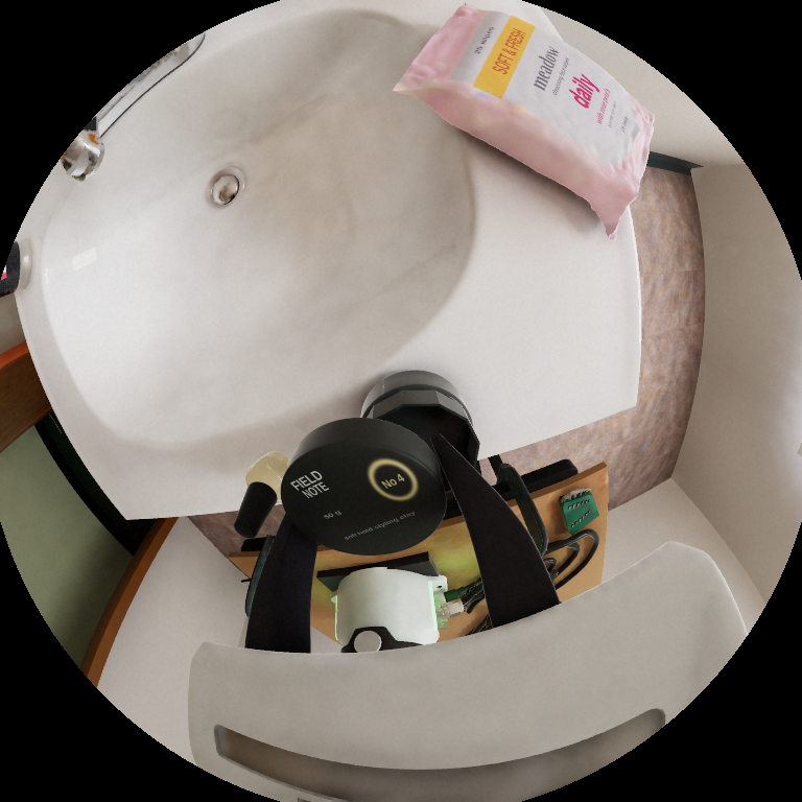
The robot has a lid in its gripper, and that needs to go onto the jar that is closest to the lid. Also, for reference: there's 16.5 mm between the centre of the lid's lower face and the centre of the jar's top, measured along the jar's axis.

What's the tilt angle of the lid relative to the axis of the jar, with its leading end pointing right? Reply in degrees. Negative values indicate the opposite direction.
0.0
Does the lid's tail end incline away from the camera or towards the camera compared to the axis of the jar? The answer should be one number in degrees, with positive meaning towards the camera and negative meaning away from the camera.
-0.2
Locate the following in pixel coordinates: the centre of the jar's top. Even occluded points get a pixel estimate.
[418, 458]
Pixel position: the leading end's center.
[365, 481]
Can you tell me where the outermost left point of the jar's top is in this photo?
[356, 458]
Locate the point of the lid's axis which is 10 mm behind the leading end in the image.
[363, 496]
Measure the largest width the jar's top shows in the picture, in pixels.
123
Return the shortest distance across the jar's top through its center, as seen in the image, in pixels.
97
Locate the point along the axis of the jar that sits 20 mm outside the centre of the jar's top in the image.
[422, 484]
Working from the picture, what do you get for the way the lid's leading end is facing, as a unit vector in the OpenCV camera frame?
[-0.03, -0.45, 0.89]
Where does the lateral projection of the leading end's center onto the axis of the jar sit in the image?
[421, 479]
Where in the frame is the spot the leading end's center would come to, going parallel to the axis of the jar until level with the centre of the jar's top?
[367, 460]
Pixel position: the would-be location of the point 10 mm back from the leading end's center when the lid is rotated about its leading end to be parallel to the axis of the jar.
[363, 496]
